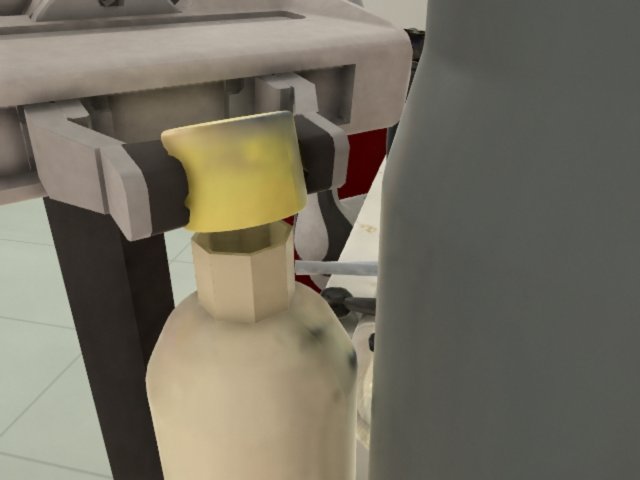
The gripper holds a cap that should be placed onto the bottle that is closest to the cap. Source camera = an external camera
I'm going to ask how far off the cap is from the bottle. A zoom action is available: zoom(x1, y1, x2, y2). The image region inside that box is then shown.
zoom(100, 70, 370, 340)
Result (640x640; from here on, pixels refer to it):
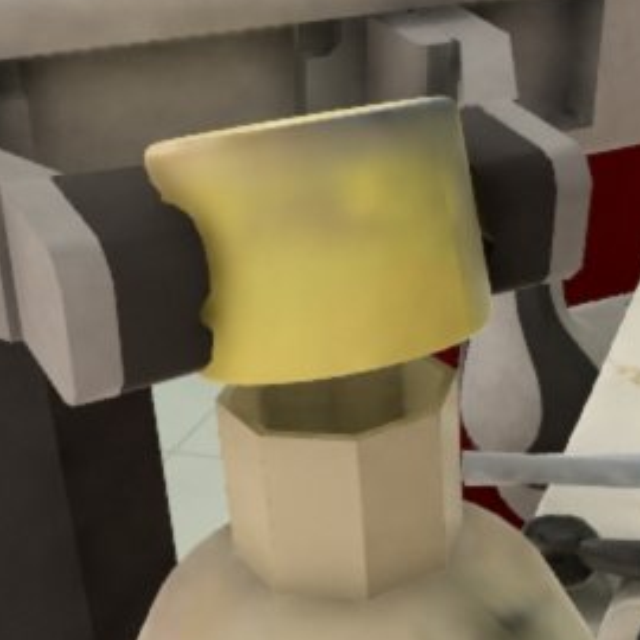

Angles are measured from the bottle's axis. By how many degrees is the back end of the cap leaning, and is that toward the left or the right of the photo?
6.6°, toward the left.

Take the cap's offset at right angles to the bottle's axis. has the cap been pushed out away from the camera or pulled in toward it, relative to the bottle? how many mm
pulled in toward the camera, 5.5 mm

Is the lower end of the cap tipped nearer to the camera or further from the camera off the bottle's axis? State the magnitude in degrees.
Nearer, 13.7 deg

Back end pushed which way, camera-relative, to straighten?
Toward the camera.

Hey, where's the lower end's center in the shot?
(345, 345)

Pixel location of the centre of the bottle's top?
(339, 385)

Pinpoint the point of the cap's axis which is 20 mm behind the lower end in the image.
(310, 165)

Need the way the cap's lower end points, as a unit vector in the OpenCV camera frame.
[0.15, 0.96, 0.25]

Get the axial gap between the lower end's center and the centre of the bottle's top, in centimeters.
0.75 cm

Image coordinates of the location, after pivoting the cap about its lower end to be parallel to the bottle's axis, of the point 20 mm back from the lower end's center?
(332, 171)

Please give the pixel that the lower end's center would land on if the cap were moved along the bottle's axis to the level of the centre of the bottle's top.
(349, 405)

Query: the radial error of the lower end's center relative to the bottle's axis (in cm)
0.56 cm
